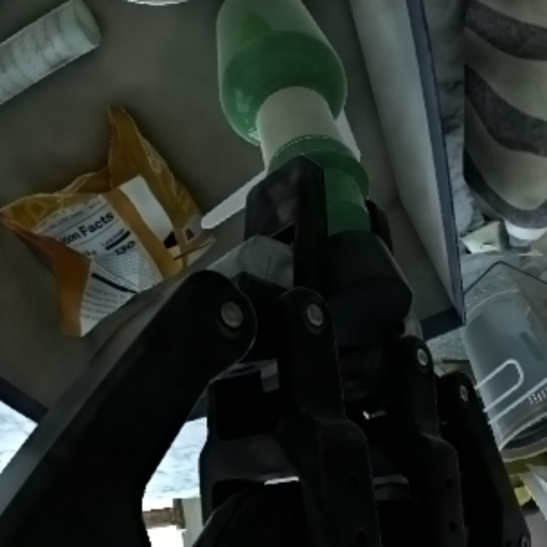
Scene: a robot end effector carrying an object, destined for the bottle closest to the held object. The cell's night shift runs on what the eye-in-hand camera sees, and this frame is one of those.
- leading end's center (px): (343, 267)
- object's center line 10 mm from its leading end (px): (356, 298)
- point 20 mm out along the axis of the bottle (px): (351, 295)
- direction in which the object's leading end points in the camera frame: [-0.28, -0.65, 0.71]
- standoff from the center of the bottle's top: 9 mm
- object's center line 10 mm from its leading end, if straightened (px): (353, 299)
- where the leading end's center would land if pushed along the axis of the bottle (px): (334, 240)
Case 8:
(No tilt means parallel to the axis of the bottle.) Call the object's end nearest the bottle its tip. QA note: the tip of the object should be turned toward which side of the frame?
Right
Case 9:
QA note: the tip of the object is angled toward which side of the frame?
Left
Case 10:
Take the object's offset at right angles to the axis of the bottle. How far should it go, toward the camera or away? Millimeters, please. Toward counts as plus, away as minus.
+2 mm
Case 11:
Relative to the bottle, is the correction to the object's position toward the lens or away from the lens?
Toward the lens
